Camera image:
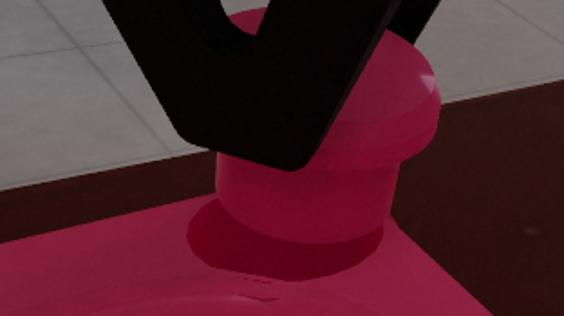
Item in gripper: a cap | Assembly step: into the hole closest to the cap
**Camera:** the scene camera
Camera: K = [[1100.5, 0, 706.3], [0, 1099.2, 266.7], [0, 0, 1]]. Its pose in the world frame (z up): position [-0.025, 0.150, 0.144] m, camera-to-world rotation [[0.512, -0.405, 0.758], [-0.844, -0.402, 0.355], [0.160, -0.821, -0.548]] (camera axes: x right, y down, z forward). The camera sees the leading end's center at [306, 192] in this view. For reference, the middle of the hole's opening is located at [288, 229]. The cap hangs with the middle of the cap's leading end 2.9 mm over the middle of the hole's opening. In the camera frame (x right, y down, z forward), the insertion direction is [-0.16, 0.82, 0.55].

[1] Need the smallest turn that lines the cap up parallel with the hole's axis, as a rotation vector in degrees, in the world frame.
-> [-9, -2, 0]
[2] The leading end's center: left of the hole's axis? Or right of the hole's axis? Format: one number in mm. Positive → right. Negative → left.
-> 2.5
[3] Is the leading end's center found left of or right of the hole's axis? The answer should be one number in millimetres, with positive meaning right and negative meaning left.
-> 2.5
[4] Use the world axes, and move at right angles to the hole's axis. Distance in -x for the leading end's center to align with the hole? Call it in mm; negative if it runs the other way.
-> 4.8
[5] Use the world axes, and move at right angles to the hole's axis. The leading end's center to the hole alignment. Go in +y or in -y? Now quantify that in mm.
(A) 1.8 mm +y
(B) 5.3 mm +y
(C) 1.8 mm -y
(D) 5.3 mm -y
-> C
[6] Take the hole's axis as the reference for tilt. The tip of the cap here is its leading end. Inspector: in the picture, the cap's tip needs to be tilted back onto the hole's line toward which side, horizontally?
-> Right
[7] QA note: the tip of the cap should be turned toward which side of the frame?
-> Right
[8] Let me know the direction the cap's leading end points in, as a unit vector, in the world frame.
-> [-0.04, 0.15, -0.99]
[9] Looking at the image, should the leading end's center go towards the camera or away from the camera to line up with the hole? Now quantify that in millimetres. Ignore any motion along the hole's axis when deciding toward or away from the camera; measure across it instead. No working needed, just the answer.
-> 4.4 mm towards
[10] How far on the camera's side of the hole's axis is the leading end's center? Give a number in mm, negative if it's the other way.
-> -4.4
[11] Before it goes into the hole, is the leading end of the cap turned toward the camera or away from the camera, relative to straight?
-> away
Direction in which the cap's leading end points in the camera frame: [-0.31, 0.77, 0.56]
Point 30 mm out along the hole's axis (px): [275, 11]
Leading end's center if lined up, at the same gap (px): [286, 210]
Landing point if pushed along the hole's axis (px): [307, 210]
